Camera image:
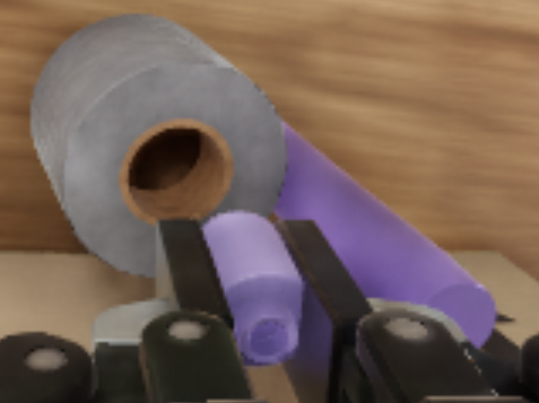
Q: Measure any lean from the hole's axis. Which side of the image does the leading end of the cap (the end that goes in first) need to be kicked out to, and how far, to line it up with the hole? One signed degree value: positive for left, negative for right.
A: 9.5°

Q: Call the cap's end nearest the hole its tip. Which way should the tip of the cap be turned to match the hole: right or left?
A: Left

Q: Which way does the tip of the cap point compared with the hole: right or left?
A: Right

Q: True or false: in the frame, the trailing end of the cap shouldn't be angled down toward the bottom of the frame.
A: True

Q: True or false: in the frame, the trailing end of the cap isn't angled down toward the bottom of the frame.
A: False
